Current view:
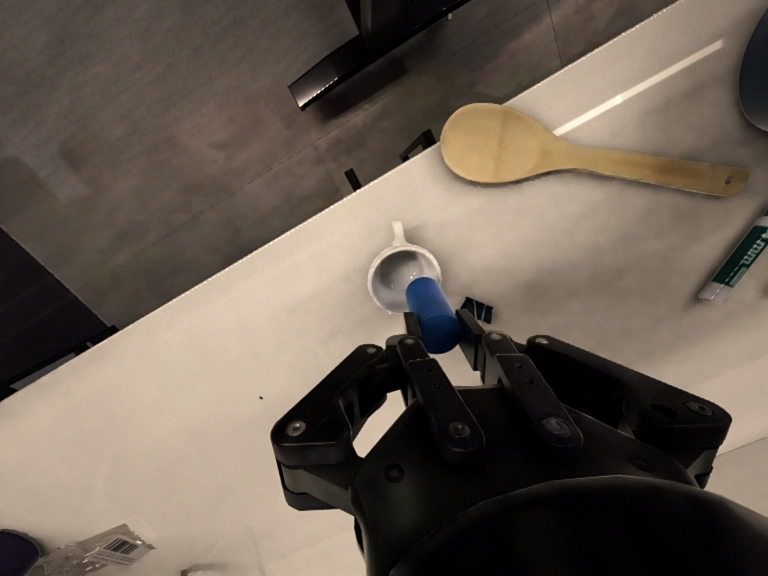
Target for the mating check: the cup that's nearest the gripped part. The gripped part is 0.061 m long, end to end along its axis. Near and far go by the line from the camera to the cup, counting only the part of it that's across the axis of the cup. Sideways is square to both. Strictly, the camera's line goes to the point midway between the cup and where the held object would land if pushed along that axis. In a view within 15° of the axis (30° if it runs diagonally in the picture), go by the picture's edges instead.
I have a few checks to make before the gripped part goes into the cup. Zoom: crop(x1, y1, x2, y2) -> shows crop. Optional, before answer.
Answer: crop(340, 200, 530, 390)
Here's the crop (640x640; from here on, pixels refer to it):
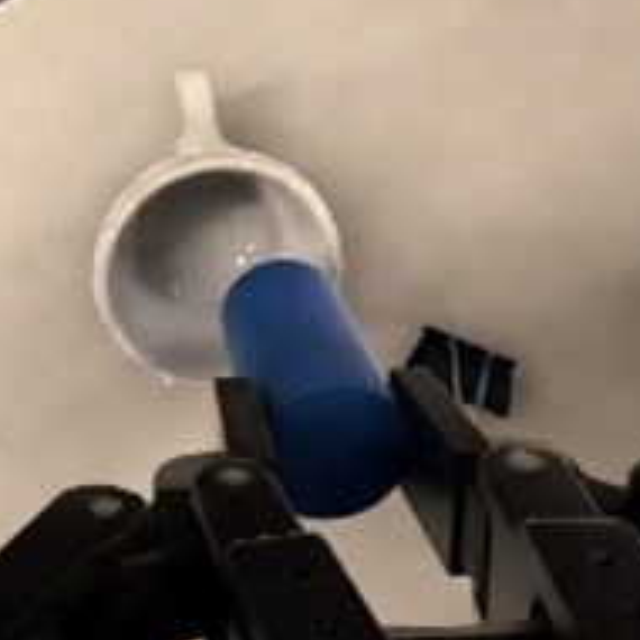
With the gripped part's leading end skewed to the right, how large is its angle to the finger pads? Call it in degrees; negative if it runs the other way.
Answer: 0
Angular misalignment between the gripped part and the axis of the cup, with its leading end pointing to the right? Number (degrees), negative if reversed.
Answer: 4
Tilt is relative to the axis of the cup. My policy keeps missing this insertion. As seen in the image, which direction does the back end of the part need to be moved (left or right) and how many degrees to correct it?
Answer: Right, 4 degrees
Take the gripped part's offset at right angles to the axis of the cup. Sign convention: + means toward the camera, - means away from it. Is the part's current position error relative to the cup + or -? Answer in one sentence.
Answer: The error is -.
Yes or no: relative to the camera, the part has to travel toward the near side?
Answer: Yes
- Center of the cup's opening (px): [221, 281]
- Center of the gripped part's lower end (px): [279, 314]
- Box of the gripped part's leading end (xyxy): [220, 258, 339, 366]
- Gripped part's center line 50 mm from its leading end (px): [320, 423]
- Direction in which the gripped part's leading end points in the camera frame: [-0.02, -0.40, 0.92]
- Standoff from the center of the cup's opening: 0.8 cm
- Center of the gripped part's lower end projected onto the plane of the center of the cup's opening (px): [273, 302]
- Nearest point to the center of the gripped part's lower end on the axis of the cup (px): [225, 292]
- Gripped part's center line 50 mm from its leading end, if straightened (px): [332, 410]
